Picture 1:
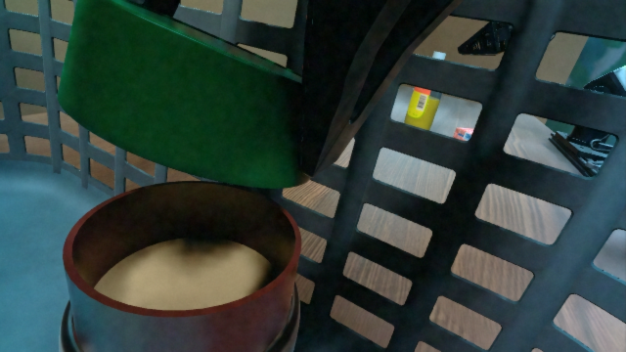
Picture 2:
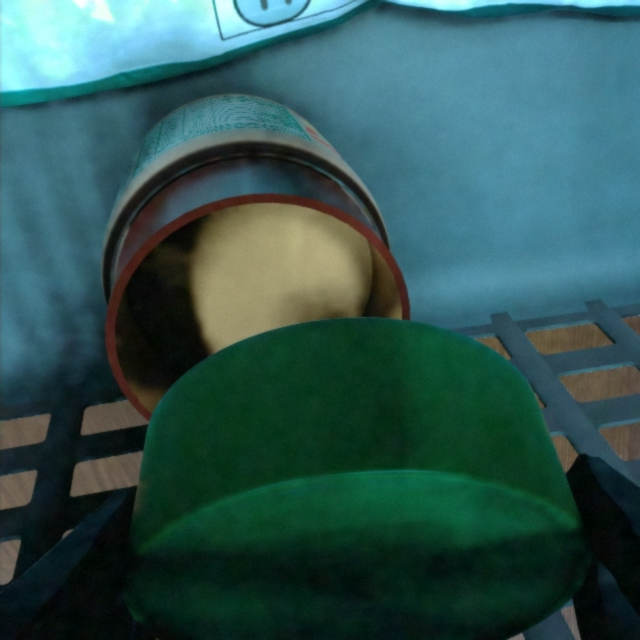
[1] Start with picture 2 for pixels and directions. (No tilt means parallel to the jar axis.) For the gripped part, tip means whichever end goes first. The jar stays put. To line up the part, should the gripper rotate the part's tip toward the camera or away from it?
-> Rotate the tip 10.9° away from the camera.

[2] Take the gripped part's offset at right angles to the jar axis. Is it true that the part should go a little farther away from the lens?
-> No

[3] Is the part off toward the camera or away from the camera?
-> away from the camera

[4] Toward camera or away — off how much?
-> 12.3 mm away from the camera.

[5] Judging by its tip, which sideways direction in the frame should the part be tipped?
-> Left

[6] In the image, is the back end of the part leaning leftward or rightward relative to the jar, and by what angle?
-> Leftward, 9.9°

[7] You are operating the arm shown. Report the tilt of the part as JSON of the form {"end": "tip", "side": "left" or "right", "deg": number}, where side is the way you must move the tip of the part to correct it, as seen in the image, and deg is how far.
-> {"end": "tip", "side": "left", "deg": 9.9}

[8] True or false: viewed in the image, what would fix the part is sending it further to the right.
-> False
